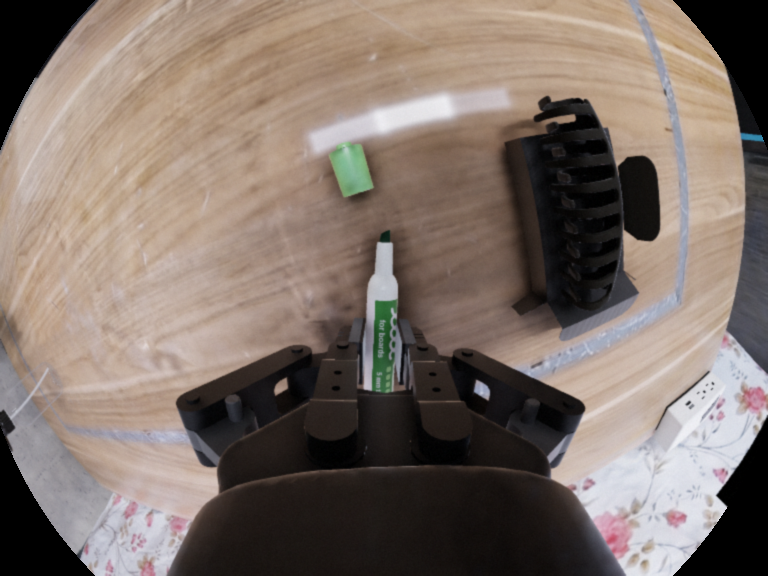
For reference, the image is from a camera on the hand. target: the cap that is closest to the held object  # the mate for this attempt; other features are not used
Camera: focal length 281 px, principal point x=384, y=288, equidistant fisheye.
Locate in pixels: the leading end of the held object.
x=387, y=229

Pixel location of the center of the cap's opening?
x=358, y=192

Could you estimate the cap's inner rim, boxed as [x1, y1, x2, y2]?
[349, 189, 367, 195]

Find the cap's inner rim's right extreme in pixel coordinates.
x=367, y=189

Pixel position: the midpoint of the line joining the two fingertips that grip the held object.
x=380, y=339

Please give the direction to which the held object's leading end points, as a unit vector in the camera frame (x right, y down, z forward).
[0.04, -0.97, -0.23]

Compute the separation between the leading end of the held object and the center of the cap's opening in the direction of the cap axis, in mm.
22 mm

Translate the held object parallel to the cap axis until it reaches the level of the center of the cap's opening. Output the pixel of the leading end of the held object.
x=374, y=187

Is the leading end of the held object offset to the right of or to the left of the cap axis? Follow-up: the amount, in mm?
Right, 8 mm

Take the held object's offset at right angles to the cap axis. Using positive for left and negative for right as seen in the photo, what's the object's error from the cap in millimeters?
-8 mm

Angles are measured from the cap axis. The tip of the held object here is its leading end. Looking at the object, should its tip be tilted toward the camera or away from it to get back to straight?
toward

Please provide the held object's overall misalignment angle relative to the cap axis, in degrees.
20°
